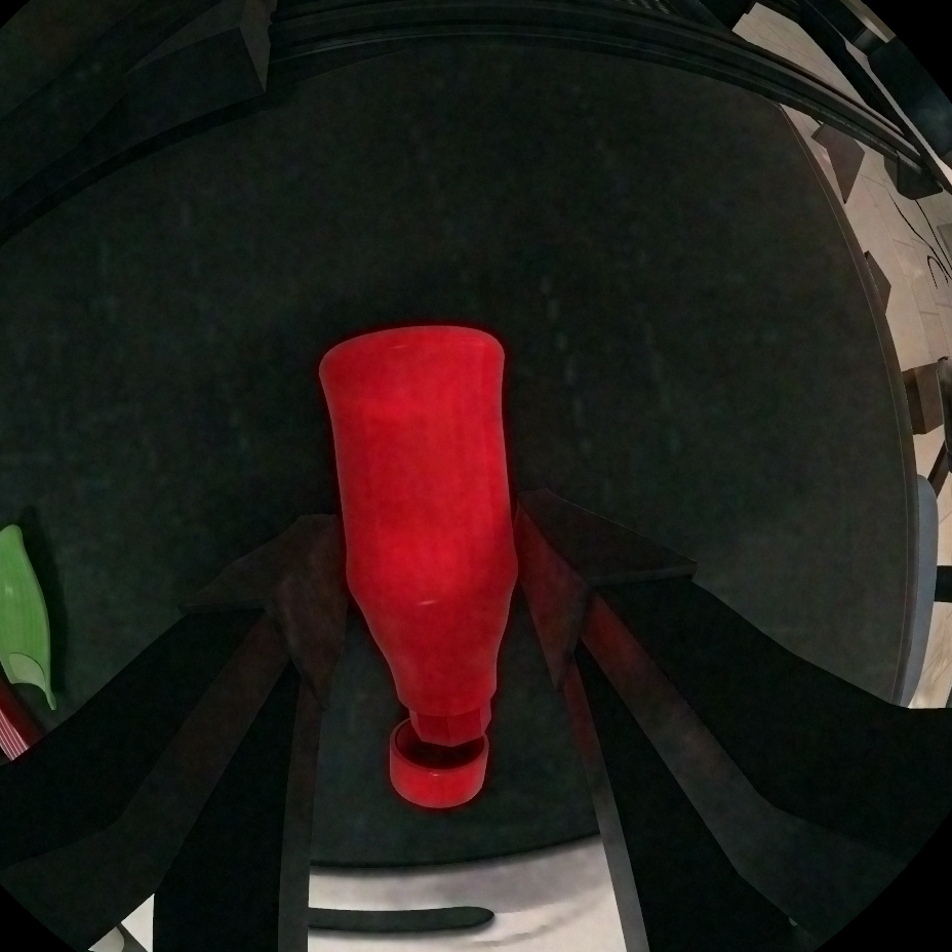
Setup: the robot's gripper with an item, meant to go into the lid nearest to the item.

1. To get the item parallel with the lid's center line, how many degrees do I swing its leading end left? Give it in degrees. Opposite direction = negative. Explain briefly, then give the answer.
Leading end at (451, 721)
50 mm back along its center line: (422, 474)
If it were straight, that would be at (469, 473)
The difference has a component of 46.4 px left
At about 6.06 px/mm, that's 46.4 / 6.06 = 7.7 mm
Its back end leans asin(7.7 / 50) = 9° that way, so its leading end points right
So: 9
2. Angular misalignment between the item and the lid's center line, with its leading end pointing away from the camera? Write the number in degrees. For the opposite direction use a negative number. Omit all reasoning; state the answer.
1
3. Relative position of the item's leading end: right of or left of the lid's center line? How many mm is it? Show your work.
Leading end at (451, 721), lid at (439, 739)
Gap along the axis ≈ 5.2 mm
Pushed straight in, it lands at (449, 740)
Its miss has a component of 10.2 px right
Scale that way ≈ 4.91 px/mm
Offset = 10.2 / 4.91 = 2.1 mm
So: Right, 2.1 mm
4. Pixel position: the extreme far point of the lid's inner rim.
(441, 715)
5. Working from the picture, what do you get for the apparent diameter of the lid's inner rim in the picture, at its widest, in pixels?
84 px
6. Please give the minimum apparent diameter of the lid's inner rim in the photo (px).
52 px
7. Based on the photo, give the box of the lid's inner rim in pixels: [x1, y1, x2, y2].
[397, 715, 481, 767]
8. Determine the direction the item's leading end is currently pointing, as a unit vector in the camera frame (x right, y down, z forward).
[0.10, 0.99, 0.06]
